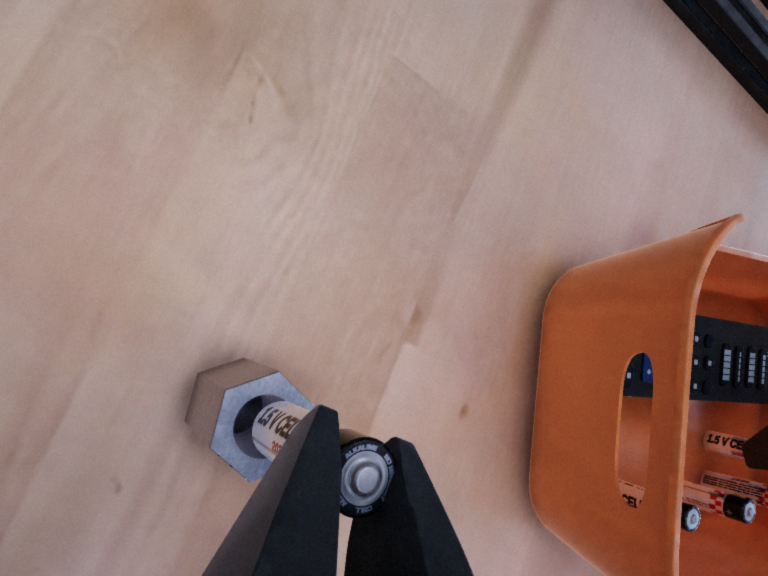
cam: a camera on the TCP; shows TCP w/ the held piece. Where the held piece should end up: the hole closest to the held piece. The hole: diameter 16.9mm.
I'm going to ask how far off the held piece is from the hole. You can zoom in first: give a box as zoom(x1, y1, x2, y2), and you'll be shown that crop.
zoom(190, 330, 380, 520)
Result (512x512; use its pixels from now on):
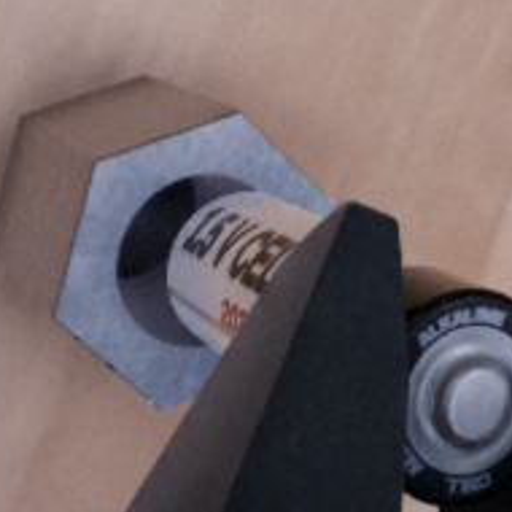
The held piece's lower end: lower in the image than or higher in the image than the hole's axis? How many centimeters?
Higher, 0.10 cm
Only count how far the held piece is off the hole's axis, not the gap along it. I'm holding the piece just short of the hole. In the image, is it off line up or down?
up
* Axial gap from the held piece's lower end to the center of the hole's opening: 0.86 cm
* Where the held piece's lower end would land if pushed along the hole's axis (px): (211, 248)
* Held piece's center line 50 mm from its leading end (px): (477, 403)
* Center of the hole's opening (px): (202, 260)
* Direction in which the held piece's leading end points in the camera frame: [-0.47, 0.04, 0.88]
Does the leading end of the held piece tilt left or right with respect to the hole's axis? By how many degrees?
Right, 1°
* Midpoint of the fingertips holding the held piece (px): (443, 299)
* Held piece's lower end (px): (239, 267)
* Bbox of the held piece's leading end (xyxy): [164, 190, 311, 344]
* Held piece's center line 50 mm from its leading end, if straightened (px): (487, 428)
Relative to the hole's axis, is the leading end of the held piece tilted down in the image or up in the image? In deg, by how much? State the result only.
Down, 2°
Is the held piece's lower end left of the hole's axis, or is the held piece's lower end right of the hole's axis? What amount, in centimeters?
Right, 0.09 cm
